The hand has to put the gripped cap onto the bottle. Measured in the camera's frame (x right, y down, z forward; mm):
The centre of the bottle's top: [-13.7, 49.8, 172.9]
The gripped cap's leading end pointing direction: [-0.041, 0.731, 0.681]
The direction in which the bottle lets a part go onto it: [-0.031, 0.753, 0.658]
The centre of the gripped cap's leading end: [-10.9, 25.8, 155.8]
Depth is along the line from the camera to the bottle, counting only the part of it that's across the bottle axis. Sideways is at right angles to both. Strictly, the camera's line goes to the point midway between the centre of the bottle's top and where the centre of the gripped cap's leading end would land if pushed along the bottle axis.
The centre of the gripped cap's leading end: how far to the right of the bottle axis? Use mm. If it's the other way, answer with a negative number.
2
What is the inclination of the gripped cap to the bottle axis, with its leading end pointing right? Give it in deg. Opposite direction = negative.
0
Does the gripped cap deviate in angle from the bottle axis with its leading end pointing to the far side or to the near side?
far side
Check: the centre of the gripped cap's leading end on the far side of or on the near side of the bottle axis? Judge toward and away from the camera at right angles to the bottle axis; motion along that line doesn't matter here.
far side
